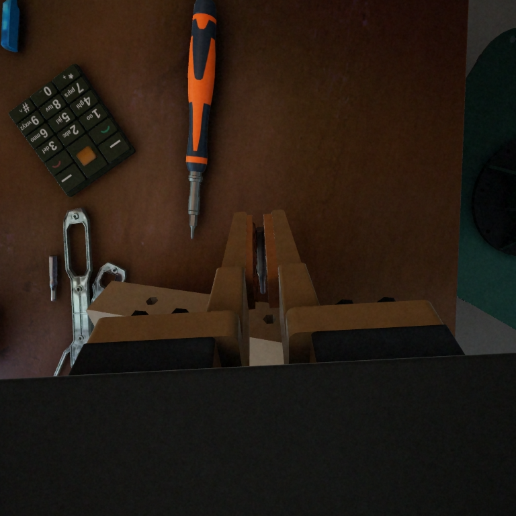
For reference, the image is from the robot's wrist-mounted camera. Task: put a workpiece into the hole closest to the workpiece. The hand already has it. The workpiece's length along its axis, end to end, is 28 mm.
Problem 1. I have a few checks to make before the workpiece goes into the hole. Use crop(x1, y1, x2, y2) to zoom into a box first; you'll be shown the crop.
crop(180, 210, 310, 340)
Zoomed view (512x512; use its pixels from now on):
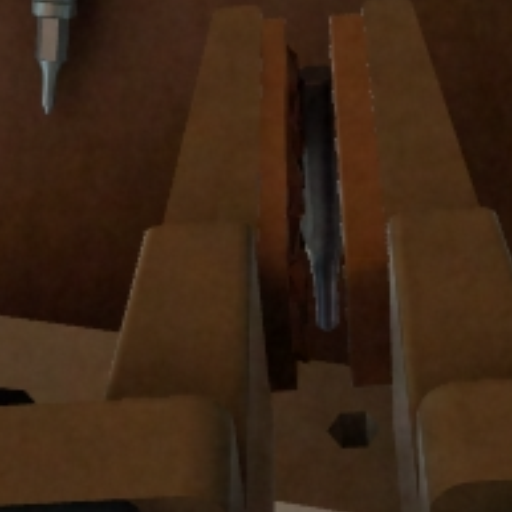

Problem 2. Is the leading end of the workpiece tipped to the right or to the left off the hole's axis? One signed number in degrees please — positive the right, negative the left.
-1

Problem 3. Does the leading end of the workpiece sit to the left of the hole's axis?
yes

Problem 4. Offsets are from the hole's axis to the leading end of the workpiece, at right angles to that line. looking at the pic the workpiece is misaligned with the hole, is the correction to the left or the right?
to the right
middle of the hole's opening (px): (353, 429)

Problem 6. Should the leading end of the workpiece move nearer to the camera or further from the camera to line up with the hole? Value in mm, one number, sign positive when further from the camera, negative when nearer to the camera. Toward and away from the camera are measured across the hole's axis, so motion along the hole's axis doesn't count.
-0.5
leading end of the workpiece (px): (327, 326)
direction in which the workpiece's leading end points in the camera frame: [0.04, 0.87, 0.50]

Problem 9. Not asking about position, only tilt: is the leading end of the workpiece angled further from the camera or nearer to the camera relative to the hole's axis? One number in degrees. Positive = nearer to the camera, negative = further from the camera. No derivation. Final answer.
8

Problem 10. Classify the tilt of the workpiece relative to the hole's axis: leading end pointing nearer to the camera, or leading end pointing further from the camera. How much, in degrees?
8° nearer
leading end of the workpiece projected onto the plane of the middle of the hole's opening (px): (335, 427)
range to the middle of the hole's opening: 14.2 cm
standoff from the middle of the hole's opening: 15.1 mm
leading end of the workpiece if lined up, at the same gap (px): (347, 328)
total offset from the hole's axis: 2.1 mm
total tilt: 8°
